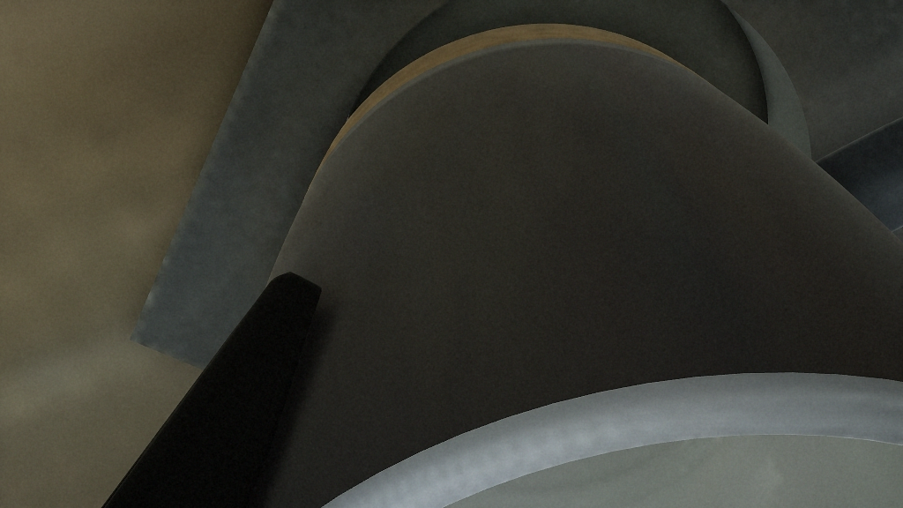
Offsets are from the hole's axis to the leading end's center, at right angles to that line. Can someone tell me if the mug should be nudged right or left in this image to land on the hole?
It should be nudged right.
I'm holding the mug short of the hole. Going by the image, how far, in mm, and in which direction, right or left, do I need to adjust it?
7.3 mm, right
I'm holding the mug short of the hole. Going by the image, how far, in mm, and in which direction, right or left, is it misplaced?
7.3 mm, left
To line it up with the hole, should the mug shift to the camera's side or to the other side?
the camera's side
